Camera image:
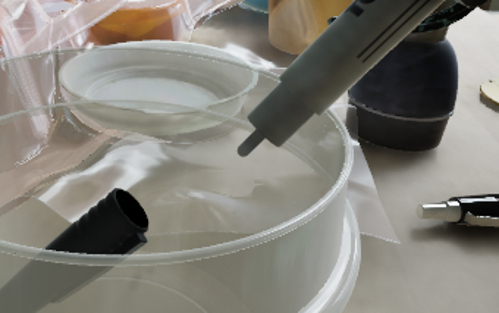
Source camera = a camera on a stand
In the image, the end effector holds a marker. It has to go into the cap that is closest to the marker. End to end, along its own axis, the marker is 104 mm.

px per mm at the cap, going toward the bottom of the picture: 4.3
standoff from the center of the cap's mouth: 28.4 mm
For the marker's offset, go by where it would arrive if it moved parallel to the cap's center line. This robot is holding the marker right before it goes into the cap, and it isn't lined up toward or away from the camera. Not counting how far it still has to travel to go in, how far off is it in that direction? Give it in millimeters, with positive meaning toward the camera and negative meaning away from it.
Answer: +5.7 mm
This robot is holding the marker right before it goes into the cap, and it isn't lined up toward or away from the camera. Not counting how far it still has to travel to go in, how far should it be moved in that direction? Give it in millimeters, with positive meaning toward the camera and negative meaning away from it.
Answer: -5.7 mm
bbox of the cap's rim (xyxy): [115, 189, 148, 228]
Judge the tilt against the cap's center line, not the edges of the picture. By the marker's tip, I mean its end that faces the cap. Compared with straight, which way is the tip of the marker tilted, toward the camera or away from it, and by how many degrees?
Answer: Away from the camera, 2.8°
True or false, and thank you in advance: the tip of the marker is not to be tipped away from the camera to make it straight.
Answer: True
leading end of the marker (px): (238, 155)
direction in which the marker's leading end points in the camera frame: [-0.64, 0.70, 0.32]
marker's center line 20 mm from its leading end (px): (310, 85)
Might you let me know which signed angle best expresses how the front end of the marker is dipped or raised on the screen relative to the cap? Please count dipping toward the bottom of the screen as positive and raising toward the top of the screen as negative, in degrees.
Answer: +6.0°
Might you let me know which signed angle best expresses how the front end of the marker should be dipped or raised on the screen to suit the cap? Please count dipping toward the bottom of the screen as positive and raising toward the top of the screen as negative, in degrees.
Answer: -6.0°
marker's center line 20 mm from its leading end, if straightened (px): (318, 92)
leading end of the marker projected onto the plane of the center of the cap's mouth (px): (138, 233)
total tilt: 6.6°
